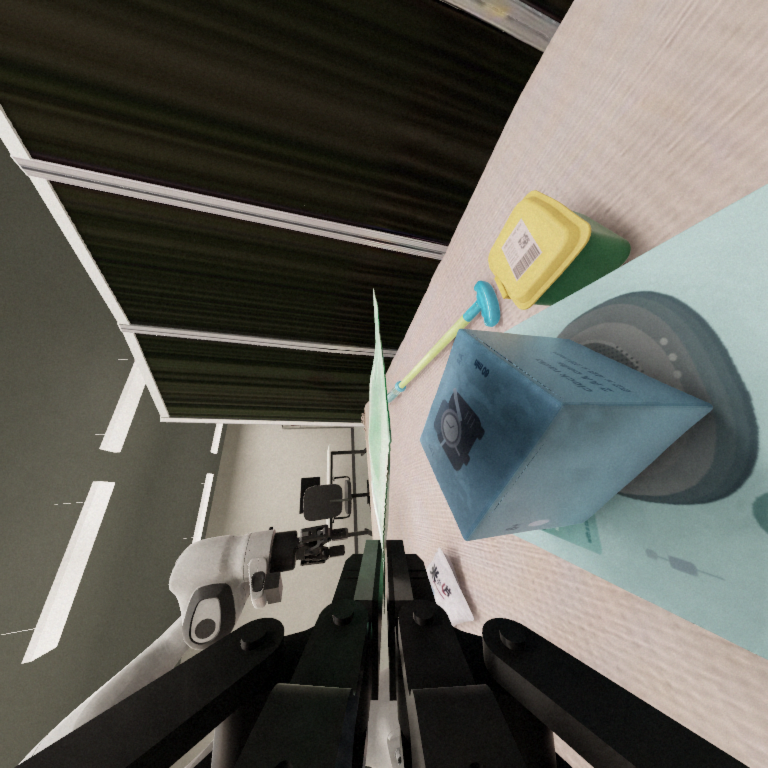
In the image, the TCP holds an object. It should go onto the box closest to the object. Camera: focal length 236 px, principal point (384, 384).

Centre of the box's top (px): (460, 430)
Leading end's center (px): (386, 439)
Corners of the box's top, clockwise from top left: (457, 326), (562, 406), (463, 543), (418, 440)
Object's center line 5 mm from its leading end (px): (374, 440)
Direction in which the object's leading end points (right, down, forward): [1.00, -0.02, 0.04]
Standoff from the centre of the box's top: 42 mm
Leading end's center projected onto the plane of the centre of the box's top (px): (470, 436)
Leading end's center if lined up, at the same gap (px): (381, 432)
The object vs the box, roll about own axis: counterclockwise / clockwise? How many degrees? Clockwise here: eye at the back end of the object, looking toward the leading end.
Clockwise, 0.8 deg
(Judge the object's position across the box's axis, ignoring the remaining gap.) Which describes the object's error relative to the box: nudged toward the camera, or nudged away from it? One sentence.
It's nudged toward the camera.
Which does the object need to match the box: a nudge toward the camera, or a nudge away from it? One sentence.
It needs a nudge away from the camera.
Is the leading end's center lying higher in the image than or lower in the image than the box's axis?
Lower
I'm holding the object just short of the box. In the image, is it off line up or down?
down
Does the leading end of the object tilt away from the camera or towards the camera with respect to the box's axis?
Towards
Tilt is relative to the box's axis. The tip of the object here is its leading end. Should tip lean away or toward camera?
away
